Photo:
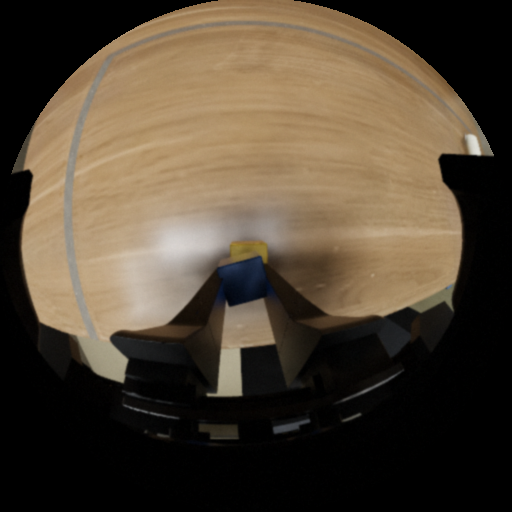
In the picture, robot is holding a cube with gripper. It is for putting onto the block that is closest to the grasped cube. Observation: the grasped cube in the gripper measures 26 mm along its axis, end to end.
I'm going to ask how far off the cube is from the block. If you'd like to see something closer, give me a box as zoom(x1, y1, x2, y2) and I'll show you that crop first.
zoom(200, 210, 300, 310)
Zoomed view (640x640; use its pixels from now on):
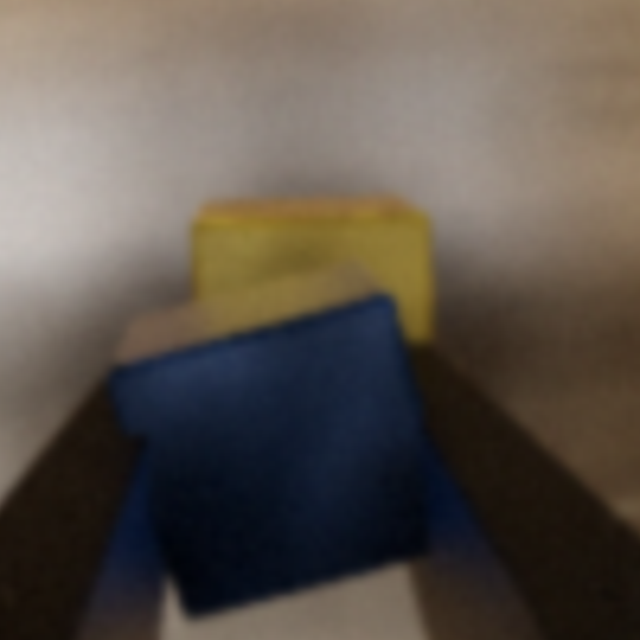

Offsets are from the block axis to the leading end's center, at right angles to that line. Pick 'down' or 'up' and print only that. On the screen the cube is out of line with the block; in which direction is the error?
down

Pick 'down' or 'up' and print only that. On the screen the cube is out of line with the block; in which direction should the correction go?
up

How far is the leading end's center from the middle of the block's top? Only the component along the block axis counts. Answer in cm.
Unclear from nearly end-on: probably 0.00 to 1.40 cm. A side view would help.

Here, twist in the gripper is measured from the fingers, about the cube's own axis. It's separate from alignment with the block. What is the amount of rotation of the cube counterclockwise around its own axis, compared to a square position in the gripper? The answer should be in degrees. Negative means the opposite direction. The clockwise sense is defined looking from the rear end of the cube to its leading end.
13
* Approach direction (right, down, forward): [-0.10, -0.16, 0.98]
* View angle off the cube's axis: 14°
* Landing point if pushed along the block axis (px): (273, 378)
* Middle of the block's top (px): (315, 336)

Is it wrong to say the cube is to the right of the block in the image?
Yes

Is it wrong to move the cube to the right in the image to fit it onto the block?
No
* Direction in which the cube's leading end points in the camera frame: [-0.10, -0.15, 0.98]
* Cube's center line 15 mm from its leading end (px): (280, 431)

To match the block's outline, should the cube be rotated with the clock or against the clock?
with
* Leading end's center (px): (275, 394)
